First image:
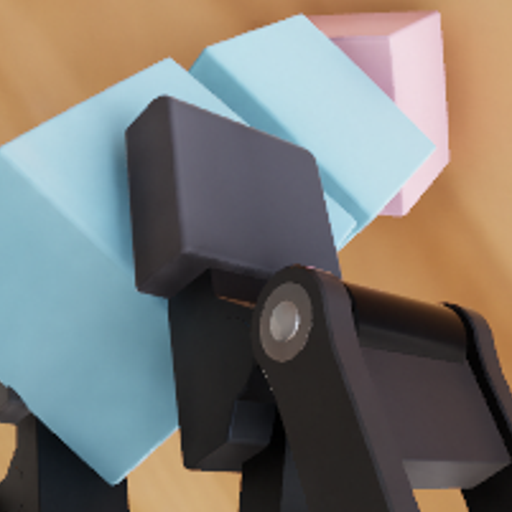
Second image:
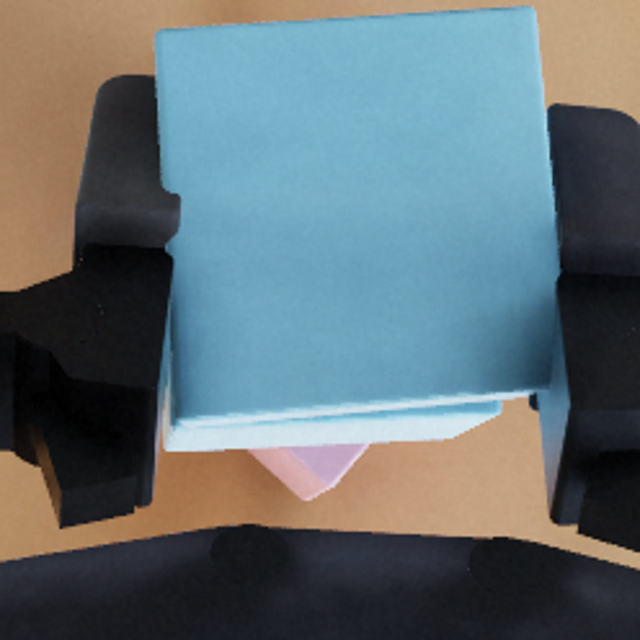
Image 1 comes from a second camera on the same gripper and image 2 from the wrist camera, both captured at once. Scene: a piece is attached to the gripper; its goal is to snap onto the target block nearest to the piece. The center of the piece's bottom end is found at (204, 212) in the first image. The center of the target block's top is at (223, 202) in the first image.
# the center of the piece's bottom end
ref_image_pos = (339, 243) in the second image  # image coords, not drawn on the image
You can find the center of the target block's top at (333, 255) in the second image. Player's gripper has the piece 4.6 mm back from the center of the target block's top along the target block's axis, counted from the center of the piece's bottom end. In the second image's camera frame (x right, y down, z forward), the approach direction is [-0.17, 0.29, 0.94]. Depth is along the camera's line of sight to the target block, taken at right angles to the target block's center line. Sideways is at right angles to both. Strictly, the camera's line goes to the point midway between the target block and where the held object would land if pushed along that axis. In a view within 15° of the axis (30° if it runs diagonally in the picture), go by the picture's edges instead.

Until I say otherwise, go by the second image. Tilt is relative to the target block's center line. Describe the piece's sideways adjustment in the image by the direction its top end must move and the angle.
Right, 2°
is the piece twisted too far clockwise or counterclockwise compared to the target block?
counterclockwise
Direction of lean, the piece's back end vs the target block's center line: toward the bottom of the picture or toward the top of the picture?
Down
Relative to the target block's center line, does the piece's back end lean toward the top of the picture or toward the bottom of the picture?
Down
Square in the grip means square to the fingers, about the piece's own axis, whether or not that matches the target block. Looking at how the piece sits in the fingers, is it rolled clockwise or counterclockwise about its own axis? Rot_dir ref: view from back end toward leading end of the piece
Counterclockwise
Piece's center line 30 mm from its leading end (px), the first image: (58, 339)
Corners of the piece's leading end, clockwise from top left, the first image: (169, 54), (359, 220), (234, 348), (80, 207)
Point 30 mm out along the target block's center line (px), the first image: (80, 303)
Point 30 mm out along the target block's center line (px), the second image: (370, 196)
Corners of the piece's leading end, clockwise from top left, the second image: (161, 91), (489, 68), (519, 398), (180, 428)
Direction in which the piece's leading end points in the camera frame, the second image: [-0.13, 0.23, 0.96]
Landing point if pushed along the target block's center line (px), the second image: (334, 251)
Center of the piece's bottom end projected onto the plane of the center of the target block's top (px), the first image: (222, 200)
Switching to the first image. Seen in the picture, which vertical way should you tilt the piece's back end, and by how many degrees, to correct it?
Up, 4°
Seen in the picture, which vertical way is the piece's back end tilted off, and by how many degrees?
Down, 4°
